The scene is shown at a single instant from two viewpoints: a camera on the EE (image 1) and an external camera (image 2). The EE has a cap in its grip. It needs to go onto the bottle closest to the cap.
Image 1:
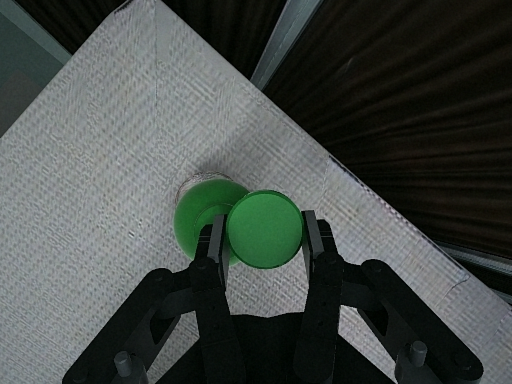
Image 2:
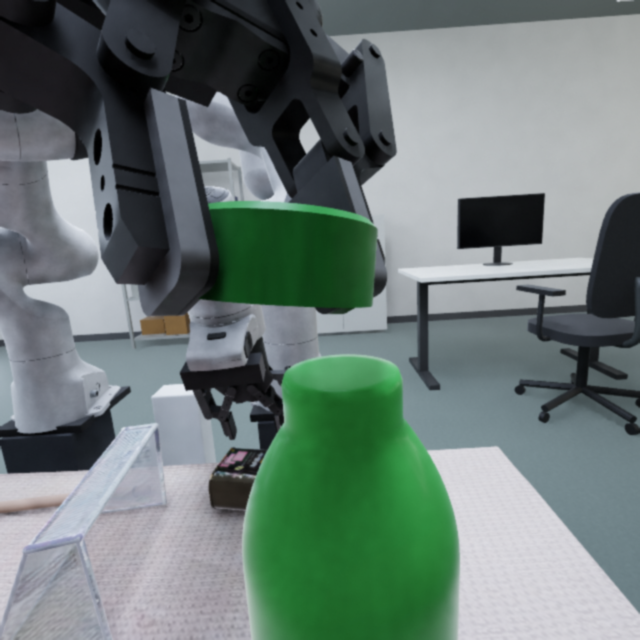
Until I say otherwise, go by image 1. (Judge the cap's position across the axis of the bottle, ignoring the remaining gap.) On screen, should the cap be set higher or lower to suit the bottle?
lower
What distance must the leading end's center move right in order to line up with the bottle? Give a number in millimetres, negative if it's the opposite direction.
-22
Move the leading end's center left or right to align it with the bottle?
left
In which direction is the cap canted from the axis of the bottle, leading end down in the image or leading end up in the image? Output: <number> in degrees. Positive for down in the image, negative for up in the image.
-1
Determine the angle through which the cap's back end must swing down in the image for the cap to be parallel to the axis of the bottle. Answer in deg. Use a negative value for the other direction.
-1
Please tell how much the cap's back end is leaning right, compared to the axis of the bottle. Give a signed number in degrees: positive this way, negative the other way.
-9
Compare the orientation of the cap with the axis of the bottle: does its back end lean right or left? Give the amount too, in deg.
left, 9°
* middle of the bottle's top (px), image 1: [222, 232]
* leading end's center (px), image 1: [265, 225]
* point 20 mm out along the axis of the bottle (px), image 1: [224, 237]
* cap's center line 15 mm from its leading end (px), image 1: [265, 229]
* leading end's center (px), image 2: [281, 300]
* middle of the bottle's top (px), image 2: [341, 371]
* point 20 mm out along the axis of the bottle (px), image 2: [337, 301]
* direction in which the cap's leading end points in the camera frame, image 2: [-0.06, 0.99, 0.10]
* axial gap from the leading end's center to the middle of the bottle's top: 24 mm
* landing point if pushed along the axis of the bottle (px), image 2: [290, 402]
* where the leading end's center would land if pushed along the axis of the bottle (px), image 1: [258, 221]
